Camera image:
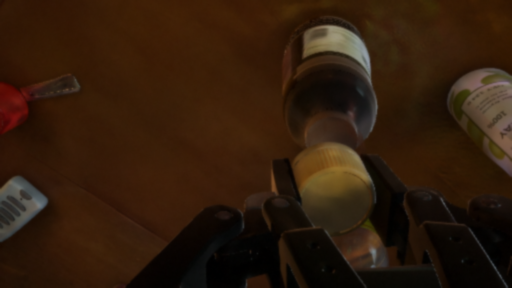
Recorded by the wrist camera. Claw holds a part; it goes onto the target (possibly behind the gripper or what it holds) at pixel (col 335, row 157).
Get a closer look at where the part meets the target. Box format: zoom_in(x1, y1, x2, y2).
zoom_in(250, 100, 380, 230)
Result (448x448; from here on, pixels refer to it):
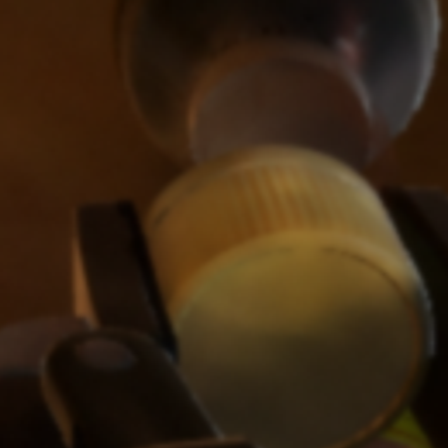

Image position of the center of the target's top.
(292, 199)

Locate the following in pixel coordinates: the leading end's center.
(260, 267)

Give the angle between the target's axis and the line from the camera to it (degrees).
28

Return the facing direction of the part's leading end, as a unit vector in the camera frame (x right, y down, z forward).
[-0.02, -0.44, 0.90]

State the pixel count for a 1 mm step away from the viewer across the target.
6.7

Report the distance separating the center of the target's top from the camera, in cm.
18.1 cm

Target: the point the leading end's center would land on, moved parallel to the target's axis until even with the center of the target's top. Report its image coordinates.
(256, 211)

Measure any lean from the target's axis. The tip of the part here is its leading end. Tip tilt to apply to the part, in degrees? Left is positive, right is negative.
-9°

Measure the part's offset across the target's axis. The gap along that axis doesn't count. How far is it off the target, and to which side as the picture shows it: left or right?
5 mm to the left

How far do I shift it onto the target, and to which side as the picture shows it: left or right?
5 mm to the right
